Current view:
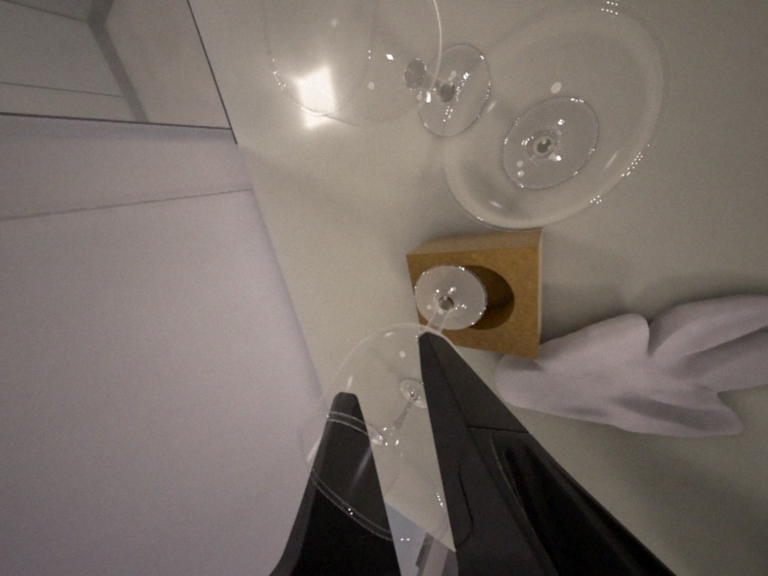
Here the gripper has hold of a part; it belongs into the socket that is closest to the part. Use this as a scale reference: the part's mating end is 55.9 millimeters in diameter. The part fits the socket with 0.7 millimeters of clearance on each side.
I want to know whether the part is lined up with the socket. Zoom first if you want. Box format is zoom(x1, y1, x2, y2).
zoom(210, 130, 580, 500)
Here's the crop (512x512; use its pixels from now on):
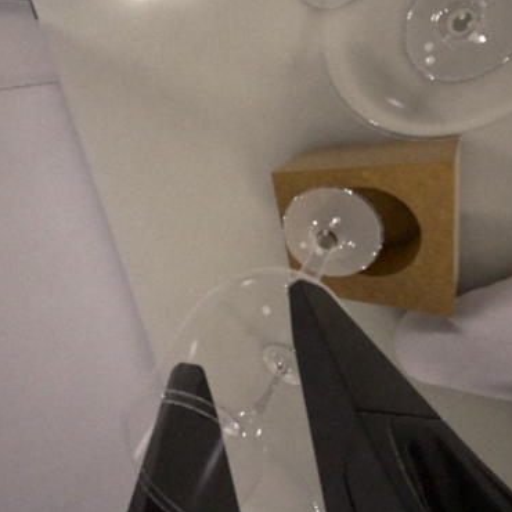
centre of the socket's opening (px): (365, 233)
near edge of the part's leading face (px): (354, 190)
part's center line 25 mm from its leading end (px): (321, 251)
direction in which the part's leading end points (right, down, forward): [0.41, -0.37, 0.83]
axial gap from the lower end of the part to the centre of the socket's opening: 11 mm
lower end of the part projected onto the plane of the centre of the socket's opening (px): (336, 223)

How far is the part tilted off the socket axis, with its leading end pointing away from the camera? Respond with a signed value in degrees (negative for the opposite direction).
8

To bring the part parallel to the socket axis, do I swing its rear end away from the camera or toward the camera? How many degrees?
away, 8°

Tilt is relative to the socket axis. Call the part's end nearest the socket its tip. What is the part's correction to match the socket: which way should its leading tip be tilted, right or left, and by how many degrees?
Right, 6 degrees

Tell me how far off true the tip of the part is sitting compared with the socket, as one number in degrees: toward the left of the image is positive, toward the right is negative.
6°
